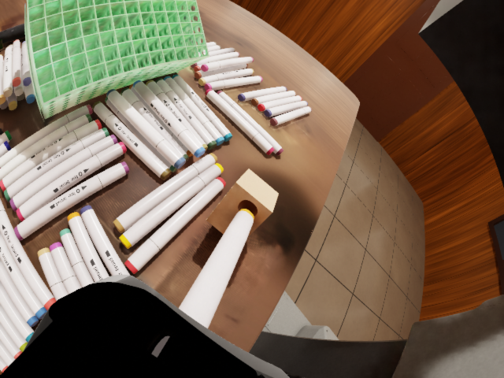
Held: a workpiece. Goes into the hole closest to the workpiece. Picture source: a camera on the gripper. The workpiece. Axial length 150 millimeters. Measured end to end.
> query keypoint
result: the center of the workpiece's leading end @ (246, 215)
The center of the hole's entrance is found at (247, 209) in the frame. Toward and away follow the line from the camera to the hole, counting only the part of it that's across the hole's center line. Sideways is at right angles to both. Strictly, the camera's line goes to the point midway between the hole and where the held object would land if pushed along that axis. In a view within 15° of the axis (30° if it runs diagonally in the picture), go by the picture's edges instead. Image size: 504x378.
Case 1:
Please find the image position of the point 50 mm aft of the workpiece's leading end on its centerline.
(227, 251)

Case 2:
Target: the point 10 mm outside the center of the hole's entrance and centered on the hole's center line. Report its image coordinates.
(244, 214)

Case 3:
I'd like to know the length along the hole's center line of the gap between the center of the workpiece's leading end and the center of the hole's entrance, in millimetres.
0.7 mm

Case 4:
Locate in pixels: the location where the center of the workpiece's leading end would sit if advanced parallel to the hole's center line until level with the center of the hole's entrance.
(246, 215)

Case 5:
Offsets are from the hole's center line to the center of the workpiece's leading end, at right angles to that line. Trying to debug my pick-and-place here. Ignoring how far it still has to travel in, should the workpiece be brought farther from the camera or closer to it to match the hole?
Closer

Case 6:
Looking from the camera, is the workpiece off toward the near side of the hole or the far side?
Far side

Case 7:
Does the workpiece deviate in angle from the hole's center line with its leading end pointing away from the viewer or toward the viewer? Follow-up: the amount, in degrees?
toward, 1 degree

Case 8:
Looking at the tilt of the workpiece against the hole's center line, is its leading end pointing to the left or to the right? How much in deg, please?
left, 1 degree

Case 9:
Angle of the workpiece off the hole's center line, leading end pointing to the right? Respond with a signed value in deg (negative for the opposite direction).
-1
